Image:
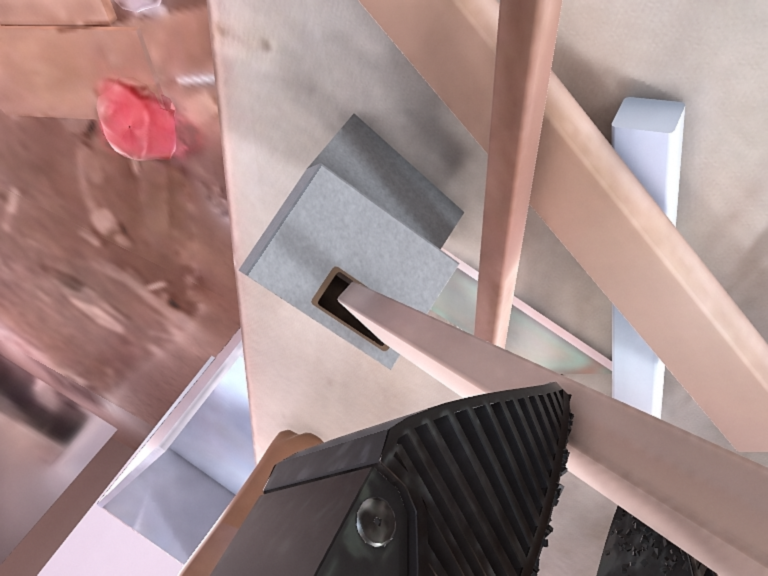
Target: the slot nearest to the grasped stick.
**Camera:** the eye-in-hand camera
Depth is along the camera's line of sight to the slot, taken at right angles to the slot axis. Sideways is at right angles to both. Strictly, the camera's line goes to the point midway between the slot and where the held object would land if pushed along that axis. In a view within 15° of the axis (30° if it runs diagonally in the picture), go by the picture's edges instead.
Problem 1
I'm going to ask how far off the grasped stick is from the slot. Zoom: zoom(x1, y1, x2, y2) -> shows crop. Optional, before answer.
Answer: zoom(290, 220, 480, 410)
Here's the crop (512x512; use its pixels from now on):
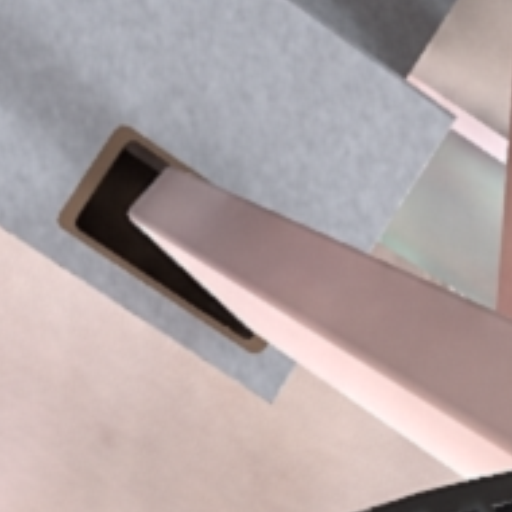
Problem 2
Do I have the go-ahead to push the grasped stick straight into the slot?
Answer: Not yet. Twist the grasped stick 8.6° anticlockwise, as seen from its back end. Shift the grasped stick 3.4 mm toward the viewer. Then guide it straight in.
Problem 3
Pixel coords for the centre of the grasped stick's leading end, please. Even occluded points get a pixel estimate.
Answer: (213, 249)
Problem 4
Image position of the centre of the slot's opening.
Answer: (190, 241)
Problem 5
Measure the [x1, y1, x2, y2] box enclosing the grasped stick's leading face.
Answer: [124, 162, 300, 334]
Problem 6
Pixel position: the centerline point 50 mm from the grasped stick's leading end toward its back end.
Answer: (306, 303)
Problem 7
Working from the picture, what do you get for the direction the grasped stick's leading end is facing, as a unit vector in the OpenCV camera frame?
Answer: [-0.25, -0.10, 0.96]
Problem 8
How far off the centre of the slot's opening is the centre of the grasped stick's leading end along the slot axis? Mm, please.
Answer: Hard to tell when looking along the axis: probably 0 to 13 mm. A look from the side would help.
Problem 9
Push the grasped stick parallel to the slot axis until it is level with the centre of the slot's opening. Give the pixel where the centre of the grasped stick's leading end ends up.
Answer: (211, 248)
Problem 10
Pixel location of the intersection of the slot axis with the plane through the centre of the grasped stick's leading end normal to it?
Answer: (192, 242)
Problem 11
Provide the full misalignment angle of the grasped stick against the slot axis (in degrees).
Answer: 1.7°
